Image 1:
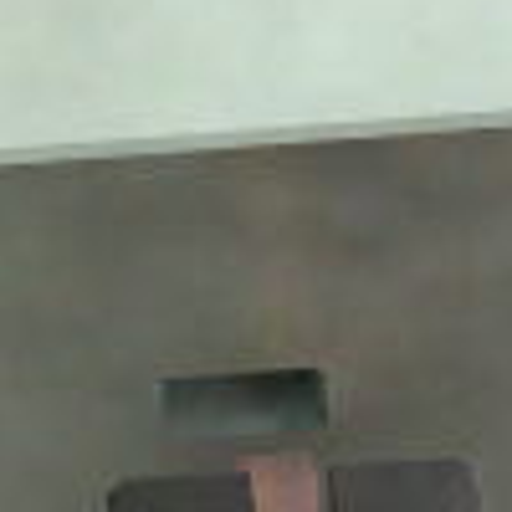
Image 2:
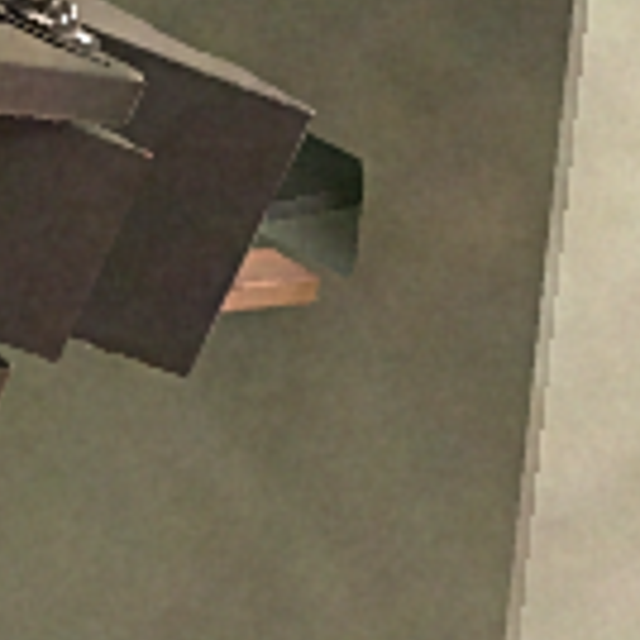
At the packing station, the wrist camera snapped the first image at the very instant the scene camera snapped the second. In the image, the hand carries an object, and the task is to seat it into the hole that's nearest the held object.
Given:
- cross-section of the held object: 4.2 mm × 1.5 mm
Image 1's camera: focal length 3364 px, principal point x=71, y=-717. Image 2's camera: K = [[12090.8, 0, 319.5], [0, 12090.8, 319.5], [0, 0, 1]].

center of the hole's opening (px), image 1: x=241, y=404
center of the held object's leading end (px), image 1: x=274, y=461
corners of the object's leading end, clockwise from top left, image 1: x=235, y=455, x=312, y=451, x=312, y=466, x=236, y=471
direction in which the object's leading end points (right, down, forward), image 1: [-0.03, -0.62, 0.78]
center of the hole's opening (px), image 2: x=304, y=192
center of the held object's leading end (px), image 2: x=294, y=275
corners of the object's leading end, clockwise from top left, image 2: x=272, y=247, x=322, y=276, x=317, y=303, x=267, y=274
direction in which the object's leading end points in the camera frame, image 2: [0.77, -0.09, 0.63]
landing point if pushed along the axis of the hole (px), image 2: x=315, y=271
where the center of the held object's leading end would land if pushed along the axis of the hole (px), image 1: x=272, y=437
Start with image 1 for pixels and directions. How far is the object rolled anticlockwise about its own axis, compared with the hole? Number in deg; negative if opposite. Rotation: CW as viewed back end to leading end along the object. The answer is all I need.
-2
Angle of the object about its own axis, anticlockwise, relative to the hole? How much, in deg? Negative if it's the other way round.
-2
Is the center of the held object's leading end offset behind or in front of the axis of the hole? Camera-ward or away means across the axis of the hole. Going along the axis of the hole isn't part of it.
behind
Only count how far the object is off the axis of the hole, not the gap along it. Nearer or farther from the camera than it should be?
farther
